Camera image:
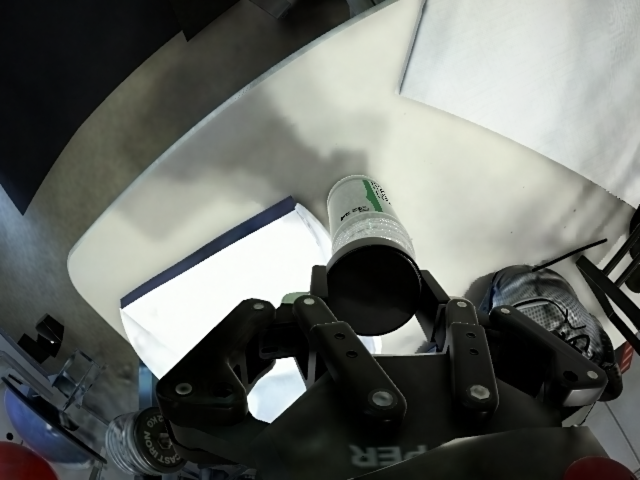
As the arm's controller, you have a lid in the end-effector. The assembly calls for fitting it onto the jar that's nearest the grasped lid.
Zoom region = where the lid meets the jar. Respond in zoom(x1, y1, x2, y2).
zoom(280, 160, 480, 360)
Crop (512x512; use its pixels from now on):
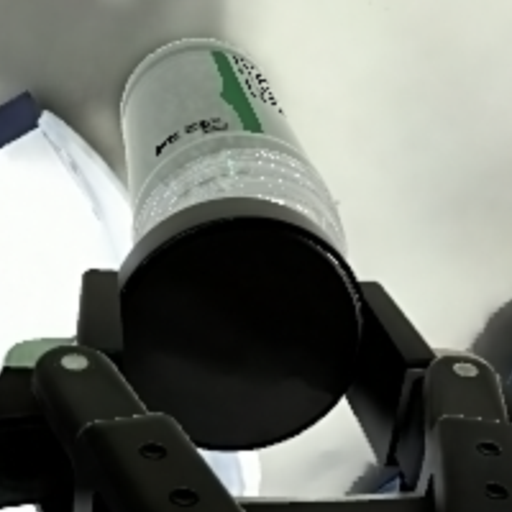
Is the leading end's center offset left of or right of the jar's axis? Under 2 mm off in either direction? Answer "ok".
Left
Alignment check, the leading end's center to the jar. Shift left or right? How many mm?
Right, 5.1 mm
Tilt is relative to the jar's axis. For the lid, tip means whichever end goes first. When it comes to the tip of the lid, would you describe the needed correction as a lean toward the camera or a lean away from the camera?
Toward
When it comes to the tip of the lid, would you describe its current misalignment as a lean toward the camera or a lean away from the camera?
Away
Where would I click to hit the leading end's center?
[232, 315]
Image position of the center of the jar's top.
[250, 285]
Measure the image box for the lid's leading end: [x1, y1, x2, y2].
[108, 195, 353, 420]
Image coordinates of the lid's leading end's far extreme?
[260, 416]
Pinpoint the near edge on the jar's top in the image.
[227, 198]
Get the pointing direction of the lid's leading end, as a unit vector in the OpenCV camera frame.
[0.02, -0.29, 0.96]
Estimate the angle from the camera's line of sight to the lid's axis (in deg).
26°
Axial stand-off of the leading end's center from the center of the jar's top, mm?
9.1 mm
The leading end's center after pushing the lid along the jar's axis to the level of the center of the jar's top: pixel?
[226, 290]
